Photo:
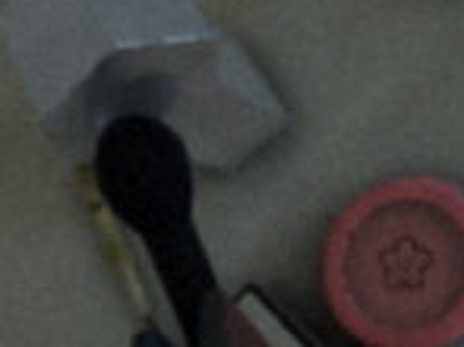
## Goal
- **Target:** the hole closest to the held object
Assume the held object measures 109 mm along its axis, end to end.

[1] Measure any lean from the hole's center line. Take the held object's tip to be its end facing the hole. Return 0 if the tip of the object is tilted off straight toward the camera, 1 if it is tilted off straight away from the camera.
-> 1
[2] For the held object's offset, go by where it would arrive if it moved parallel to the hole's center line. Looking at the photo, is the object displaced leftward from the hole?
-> Yes
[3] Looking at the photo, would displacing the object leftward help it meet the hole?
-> No
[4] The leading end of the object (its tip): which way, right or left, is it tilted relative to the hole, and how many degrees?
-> Right, 5°
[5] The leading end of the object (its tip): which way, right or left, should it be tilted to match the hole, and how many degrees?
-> Left, 5°
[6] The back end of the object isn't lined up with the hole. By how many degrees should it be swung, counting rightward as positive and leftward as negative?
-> +5°
